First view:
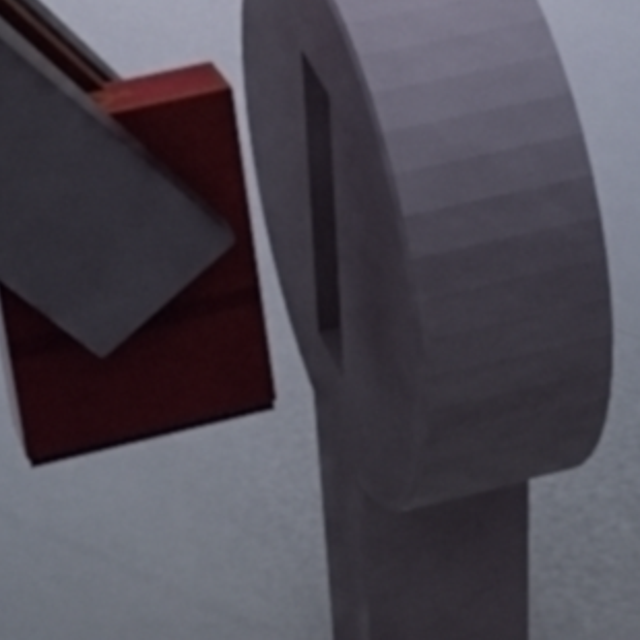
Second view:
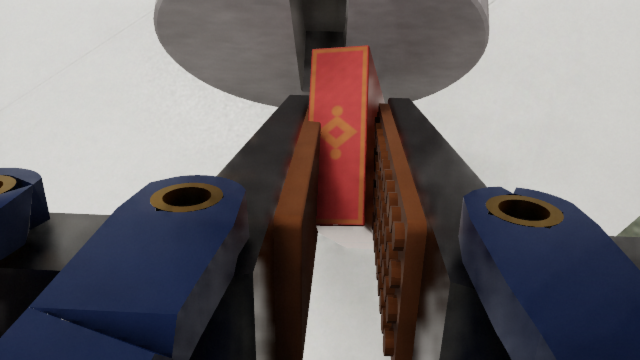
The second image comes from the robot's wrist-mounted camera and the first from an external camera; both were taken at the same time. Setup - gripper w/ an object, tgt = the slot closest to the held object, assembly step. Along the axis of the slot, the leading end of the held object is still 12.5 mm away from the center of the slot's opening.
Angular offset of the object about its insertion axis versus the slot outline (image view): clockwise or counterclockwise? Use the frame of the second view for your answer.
counterclockwise

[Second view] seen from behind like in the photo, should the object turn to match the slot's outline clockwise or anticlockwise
clockwise

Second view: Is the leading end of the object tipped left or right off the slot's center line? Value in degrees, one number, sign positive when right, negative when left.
0

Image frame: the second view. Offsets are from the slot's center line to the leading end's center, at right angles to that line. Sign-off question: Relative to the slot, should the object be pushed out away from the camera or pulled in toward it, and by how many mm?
Out away from the camera, 6.4 mm

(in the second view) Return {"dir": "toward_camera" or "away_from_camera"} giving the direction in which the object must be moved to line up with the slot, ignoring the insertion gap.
{"dir": "away_from_camera"}

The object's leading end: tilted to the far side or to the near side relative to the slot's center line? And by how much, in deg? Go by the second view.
1 degree to the near side
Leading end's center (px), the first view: (245, 236)
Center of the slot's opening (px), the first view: (323, 218)
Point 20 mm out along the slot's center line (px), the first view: (172, 251)
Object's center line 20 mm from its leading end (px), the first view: (88, 271)
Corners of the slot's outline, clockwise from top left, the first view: (301, 48), (329, 95), (344, 382), (317, 330)
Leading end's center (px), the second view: (358, 93)
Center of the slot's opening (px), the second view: (320, 54)
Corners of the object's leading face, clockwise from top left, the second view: (311, 48), (369, 44), (391, 125), (351, 126)
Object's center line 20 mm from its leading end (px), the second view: (355, 183)
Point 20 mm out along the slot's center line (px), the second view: (316, 134)
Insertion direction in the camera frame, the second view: [0.04, -0.97, 0.23]
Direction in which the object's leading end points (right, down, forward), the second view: [0.05, -0.97, 0.22]
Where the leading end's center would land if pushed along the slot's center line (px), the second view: (360, 41)
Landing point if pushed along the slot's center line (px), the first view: (342, 214)

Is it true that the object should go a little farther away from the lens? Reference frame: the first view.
Yes
